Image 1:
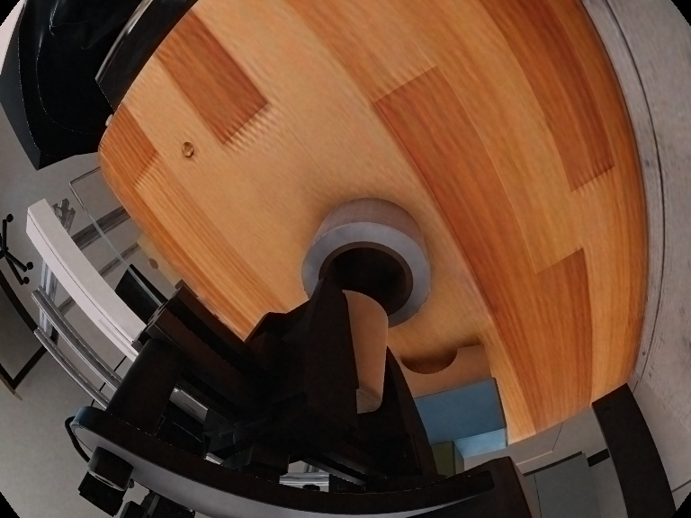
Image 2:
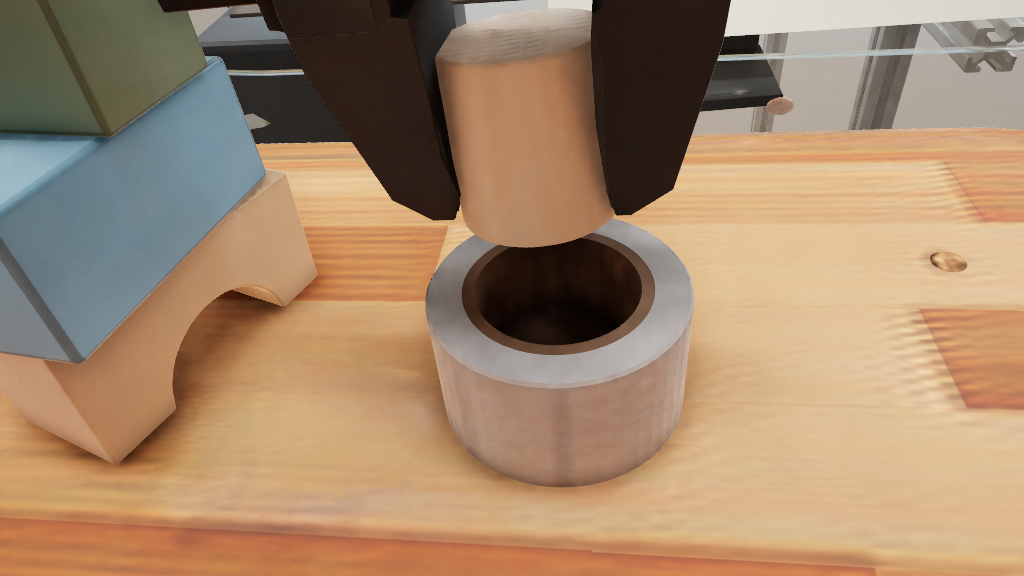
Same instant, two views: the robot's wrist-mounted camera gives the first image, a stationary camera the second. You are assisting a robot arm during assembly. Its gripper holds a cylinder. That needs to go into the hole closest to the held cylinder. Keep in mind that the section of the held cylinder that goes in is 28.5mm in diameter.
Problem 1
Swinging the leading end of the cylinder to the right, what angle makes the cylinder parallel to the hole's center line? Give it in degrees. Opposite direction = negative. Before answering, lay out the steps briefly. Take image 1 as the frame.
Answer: Leading end at [347, 318]
10 mm back along its center line: [342, 341]
If it were straight, that would be at [343, 339]
The difference has a component of 0.4 px to the left
At about 3.12 px/mm, that's 0.4 / 3.12 = 0.1 mm
Its tail end leans asin(0.1 / 10) = 1° that way, so its leading end points to the right
=> -1
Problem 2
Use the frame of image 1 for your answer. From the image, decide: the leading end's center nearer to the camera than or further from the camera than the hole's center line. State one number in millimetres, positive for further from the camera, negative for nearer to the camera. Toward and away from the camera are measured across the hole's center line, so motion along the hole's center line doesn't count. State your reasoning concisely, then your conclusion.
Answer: Image 1: leading end at [347, 318], hole at [365, 284]
Image 2: leading end at [541, 206], hole at [557, 285]
Let g be the gap along the axis, d the offset away from image 1's camera, and s the offset to the right in image 1
s ≈ -4.3 mm
In image 1 it looks 12.7 mm out along the axis: 0.58 g + 0.81 d + 0.03 s = 12.7
In image 2 it looks -2.1 mm across the axis (right is positive): -0.69 d - 0.73 s = -2.1
Solving: g = 11.5 mm, d = 7.6 mm
=> +7.6
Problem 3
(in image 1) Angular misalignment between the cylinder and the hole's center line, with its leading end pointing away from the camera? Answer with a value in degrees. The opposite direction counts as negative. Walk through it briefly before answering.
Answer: If it were straight, the cylinder would be seen about 43° from end-on
It's seen about 49° from end-on
Its tail end leans 49 - 43 = 6° further from the camera, so its leading end points nearer to the camera
=> -6
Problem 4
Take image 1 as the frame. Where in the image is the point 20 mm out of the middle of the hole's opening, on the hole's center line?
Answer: [360, 321]
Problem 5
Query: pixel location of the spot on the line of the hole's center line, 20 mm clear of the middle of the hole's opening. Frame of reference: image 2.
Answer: [552, 191]
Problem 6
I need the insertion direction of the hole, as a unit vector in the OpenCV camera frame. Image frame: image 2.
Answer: [0.08, 0.76, 0.64]
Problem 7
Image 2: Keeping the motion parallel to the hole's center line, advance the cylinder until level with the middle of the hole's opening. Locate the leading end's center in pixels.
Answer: [544, 258]
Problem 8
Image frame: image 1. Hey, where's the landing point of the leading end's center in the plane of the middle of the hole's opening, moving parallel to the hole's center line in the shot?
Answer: [351, 298]
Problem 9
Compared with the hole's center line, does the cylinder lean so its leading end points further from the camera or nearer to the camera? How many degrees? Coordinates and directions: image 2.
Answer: Nearer, 5°
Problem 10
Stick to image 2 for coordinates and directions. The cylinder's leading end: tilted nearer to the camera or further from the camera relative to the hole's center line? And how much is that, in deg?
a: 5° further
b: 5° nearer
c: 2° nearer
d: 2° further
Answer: b
